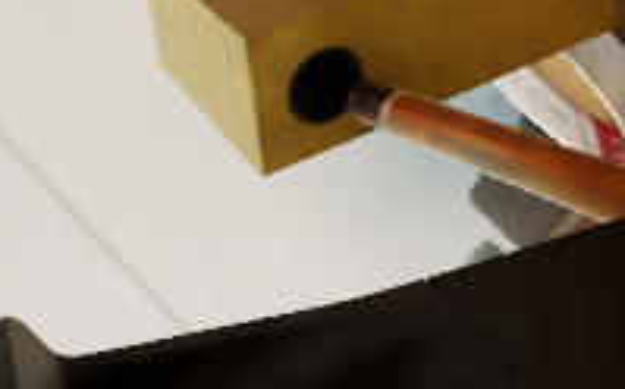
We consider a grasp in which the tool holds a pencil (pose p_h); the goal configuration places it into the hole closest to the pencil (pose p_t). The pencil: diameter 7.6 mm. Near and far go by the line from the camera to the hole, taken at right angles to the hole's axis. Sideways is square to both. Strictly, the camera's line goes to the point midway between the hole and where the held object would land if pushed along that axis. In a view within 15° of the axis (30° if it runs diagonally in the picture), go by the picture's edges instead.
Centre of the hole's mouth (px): (326, 85)
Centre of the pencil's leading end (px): (360, 98)
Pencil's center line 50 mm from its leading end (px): (551, 169)
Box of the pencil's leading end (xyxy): [342, 77, 377, 118]
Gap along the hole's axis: 2.8 mm
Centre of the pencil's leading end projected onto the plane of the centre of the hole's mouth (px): (352, 92)
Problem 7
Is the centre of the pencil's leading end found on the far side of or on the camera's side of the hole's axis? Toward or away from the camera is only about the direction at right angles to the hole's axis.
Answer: Far side
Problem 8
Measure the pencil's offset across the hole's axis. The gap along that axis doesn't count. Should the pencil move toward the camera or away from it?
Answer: toward
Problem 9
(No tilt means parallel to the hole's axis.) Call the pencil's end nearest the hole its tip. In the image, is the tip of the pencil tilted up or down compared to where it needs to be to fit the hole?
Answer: down
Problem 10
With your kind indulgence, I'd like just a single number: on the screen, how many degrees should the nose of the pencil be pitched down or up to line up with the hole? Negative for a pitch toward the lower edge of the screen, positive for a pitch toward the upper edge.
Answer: +10°
